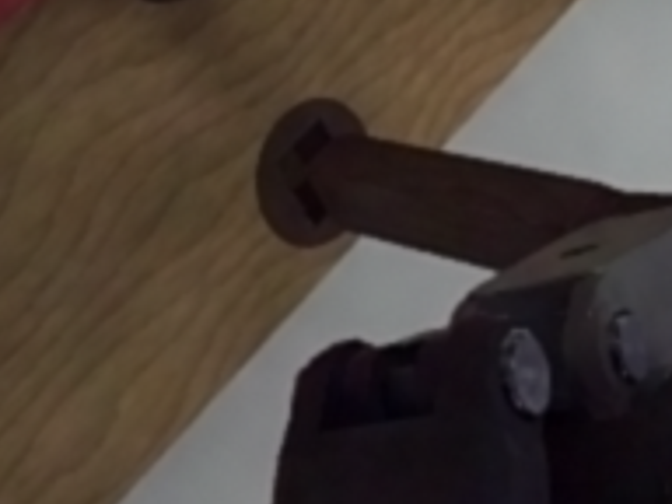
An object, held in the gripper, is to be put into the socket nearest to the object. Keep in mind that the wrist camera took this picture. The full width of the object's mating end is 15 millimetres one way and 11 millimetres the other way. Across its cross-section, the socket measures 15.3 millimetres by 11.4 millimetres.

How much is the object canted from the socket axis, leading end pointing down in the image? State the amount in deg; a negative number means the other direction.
-1

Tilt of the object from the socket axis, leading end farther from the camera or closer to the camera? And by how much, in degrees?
Closer, 1°

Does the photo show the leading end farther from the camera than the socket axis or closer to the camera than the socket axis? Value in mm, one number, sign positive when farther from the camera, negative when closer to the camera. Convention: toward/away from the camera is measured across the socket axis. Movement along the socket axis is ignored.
+2

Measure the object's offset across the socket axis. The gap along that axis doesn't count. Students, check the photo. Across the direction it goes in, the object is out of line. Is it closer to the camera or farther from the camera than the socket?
Farther
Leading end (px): (332, 178)
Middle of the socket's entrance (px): (316, 172)
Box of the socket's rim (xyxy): [276, 119, 354, 225]
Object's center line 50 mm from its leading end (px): (539, 226)
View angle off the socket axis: 41°
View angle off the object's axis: 43°
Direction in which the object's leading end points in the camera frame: [-0.75, -0.10, 0.65]
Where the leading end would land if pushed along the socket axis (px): (324, 176)
